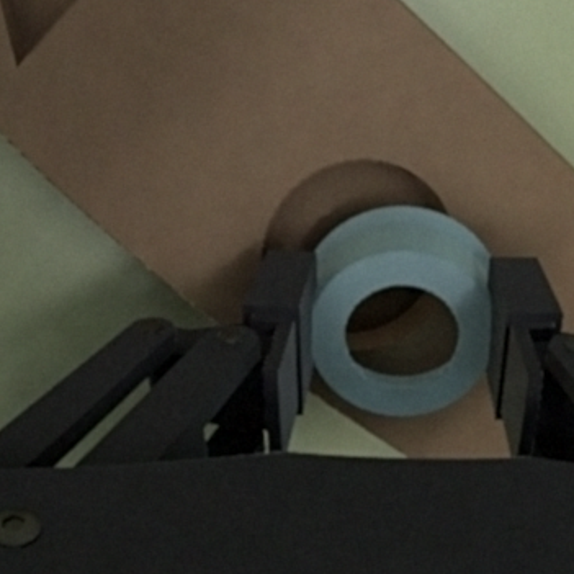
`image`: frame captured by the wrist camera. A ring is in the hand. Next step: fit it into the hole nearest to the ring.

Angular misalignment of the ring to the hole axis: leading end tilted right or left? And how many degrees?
Right, 14.9°
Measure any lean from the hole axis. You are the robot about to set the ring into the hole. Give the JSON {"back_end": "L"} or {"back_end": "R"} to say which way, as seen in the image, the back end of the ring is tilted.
{"back_end": "L"}
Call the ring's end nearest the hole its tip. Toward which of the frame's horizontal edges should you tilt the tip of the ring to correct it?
Toward the bottom edge
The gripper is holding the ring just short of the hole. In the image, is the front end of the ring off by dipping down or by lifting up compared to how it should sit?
up
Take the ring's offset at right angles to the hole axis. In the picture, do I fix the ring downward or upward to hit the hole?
Fix it upward in the picture.
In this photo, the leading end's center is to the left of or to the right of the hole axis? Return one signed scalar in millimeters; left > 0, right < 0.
-5.7
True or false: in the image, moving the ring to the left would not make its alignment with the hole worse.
True
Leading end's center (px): [401, 302]
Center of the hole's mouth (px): [361, 257]
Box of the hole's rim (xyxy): [262, 159, 455, 350]
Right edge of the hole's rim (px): [456, 251]
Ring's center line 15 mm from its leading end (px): [401, 336]
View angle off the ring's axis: 21.8°
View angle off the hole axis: 18.1°
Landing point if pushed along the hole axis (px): [392, 292]
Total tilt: 15.6°
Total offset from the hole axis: 9.1 mm
